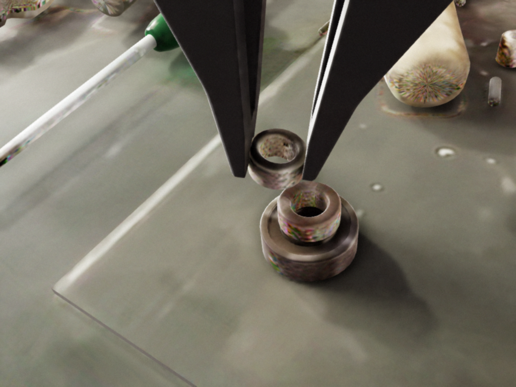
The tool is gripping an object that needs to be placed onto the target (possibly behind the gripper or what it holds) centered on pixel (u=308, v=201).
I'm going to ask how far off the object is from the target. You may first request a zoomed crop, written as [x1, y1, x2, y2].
[210, 100, 410, 300]
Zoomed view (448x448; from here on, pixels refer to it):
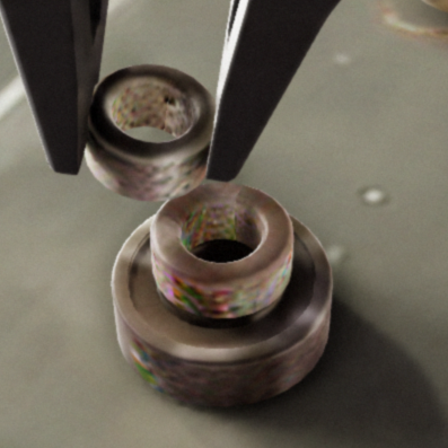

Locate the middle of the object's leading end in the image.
[147, 155]

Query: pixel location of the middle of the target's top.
[221, 228]

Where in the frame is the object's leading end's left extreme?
[83, 153]

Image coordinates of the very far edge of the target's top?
[217, 177]

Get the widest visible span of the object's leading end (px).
127

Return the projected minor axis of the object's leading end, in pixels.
95

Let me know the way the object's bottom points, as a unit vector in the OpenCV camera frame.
[-0.05, 0.62, 0.78]

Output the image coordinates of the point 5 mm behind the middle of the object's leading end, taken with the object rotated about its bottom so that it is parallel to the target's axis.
[145, 126]

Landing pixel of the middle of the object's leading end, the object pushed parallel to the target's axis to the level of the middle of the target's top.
[153, 225]

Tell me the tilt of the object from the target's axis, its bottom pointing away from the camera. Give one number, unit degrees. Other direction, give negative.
6

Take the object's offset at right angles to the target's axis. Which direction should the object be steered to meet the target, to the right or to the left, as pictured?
It should be steered to the right.

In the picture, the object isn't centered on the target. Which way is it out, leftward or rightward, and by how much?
Leftward, 9.0 mm

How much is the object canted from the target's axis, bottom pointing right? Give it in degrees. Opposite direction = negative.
-8

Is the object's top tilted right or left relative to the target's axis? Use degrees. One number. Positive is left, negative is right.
-8

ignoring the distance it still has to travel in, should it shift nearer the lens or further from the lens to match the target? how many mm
nearer the lens, 1.2 mm
